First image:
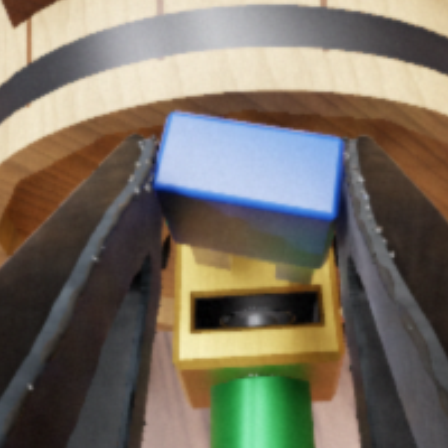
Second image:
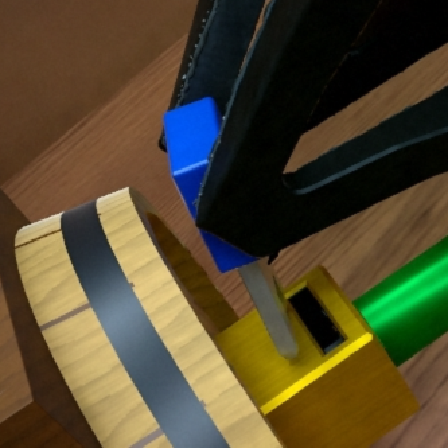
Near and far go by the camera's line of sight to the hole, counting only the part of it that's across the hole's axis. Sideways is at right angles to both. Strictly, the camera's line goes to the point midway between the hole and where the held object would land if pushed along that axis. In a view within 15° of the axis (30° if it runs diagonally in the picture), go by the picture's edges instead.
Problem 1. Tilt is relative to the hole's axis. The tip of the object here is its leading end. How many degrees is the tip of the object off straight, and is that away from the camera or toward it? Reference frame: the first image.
8°, away from the camera

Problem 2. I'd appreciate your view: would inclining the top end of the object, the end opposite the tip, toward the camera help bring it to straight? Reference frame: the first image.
No

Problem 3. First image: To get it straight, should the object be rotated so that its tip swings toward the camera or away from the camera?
Toward the camera

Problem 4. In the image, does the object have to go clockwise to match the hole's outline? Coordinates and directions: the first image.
No.

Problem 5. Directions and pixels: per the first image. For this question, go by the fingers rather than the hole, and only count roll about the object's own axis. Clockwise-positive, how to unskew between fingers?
-9°

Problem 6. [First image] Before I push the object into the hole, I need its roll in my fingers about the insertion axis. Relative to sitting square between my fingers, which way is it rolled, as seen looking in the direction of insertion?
Clockwise

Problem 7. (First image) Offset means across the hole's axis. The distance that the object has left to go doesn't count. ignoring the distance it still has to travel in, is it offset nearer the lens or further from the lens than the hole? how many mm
further from the lens, 6.2 mm

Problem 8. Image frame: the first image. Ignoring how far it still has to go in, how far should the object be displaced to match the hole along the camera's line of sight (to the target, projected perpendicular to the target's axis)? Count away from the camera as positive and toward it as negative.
-6.2 mm

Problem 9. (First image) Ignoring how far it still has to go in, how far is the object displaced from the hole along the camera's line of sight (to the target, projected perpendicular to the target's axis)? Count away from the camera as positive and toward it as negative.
+6.2 mm
